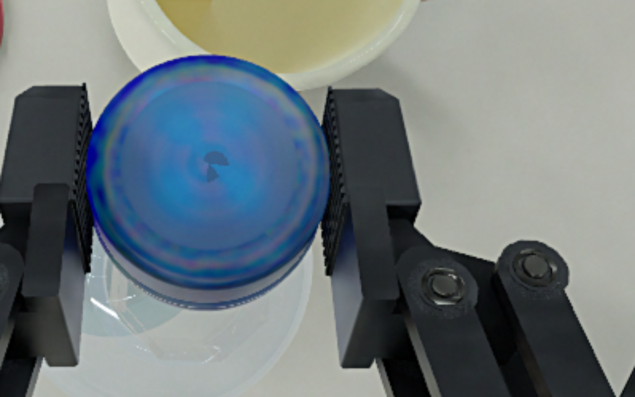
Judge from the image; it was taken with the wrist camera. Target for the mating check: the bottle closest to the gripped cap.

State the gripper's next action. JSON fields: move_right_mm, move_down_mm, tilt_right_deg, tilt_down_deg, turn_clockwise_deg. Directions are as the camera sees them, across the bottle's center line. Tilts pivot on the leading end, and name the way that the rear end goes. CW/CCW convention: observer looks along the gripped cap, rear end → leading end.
{"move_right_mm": 1.5, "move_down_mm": 13.3, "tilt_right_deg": 9, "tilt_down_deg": 16, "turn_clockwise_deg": 0}
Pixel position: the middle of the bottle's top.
[196, 283]
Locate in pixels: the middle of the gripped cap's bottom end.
[204, 200]
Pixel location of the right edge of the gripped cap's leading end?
[315, 196]
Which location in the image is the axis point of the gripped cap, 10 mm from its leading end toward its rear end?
[207, 180]
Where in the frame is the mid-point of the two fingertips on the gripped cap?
[207, 116]
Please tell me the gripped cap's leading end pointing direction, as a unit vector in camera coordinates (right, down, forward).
[-0.01, 0.29, 0.96]
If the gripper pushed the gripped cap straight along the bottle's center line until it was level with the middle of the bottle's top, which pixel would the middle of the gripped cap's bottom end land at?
[187, 199]
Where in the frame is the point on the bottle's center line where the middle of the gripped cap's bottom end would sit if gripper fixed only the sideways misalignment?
[215, 295]
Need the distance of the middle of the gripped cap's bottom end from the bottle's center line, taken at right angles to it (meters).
0.0134
